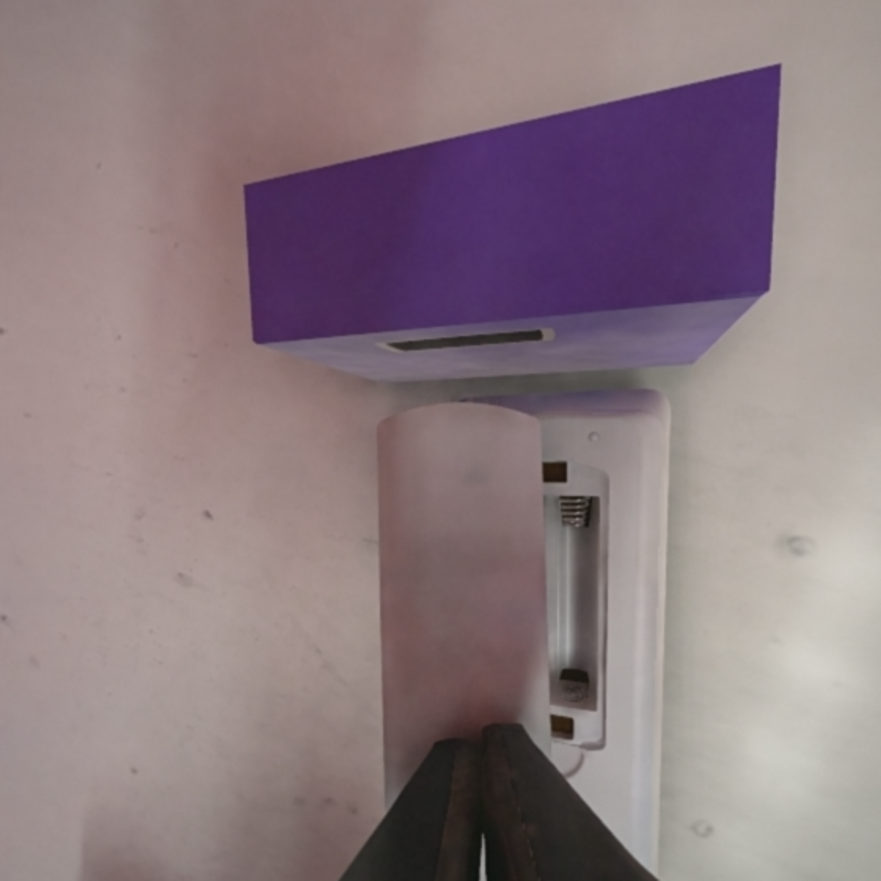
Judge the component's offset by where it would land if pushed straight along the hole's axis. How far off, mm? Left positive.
0.9 mm

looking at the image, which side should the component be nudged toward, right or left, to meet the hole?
right

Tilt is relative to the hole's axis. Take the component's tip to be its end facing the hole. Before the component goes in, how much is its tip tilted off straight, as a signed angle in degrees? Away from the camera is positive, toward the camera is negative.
+6°

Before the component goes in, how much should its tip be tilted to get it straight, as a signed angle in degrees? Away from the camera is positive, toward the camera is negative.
-6°

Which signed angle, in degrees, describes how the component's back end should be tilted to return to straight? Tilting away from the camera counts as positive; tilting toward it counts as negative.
+6°

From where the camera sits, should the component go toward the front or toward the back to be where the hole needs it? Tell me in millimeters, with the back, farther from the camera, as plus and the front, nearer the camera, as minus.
+9.6 mm
